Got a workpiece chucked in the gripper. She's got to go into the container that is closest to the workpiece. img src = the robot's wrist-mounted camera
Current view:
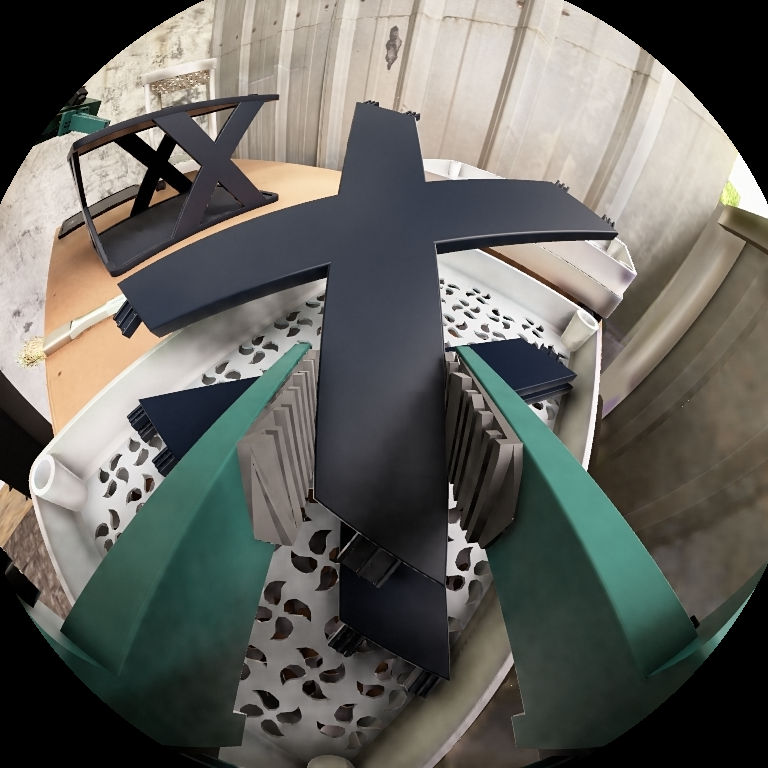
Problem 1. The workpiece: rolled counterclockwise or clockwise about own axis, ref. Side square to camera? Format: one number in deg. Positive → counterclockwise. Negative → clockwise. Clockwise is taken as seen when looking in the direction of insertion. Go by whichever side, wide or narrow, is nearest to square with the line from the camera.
-35.9
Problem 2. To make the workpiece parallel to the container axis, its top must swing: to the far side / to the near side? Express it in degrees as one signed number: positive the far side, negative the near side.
24.3
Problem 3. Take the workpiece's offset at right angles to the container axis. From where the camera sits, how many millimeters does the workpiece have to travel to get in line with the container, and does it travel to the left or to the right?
9.8 mm, to the right
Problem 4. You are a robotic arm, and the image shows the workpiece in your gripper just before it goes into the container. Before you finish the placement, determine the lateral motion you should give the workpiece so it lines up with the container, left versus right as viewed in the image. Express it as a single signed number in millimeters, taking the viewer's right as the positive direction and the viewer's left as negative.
+9.8 mm
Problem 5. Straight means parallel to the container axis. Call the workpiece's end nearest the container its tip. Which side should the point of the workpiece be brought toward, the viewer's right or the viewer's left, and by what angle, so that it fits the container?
The viewer's left, 3.2°
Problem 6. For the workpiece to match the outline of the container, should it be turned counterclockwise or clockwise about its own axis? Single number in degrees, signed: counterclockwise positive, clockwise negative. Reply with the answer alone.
-0.3
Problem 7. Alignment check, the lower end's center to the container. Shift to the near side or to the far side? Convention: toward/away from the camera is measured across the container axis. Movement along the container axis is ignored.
near side
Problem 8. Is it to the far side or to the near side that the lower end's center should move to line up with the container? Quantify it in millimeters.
near side, 28.0 mm
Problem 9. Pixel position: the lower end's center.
[382, 229]
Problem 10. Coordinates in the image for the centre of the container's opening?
[386, 373]
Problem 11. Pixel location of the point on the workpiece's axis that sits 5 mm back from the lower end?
[382, 219]
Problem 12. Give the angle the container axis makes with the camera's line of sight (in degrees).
40.6°
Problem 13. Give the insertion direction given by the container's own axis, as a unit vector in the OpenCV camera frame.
[-0.13, 0.61, 0.78]
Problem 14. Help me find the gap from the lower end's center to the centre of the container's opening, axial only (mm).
42.1 mm
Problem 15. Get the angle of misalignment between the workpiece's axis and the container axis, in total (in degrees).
24.5°
